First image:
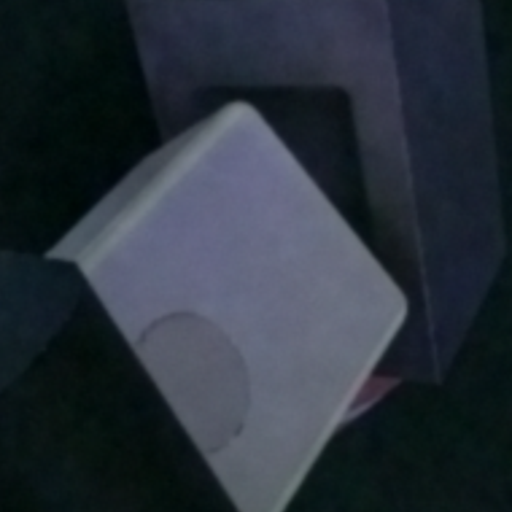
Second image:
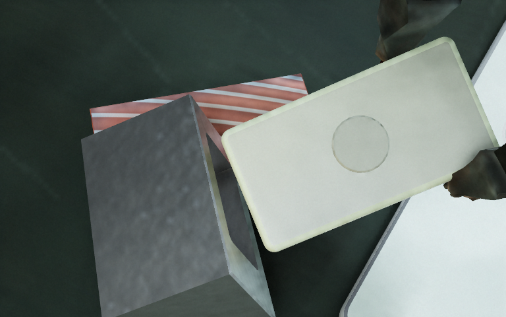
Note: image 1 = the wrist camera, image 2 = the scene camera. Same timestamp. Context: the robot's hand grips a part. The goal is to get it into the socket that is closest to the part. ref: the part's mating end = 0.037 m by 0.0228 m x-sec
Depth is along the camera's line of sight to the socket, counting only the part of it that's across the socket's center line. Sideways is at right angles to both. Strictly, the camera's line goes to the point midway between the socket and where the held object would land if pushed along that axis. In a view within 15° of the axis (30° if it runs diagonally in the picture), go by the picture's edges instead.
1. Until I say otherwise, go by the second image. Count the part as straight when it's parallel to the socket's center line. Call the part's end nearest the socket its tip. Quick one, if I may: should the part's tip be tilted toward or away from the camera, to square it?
Away
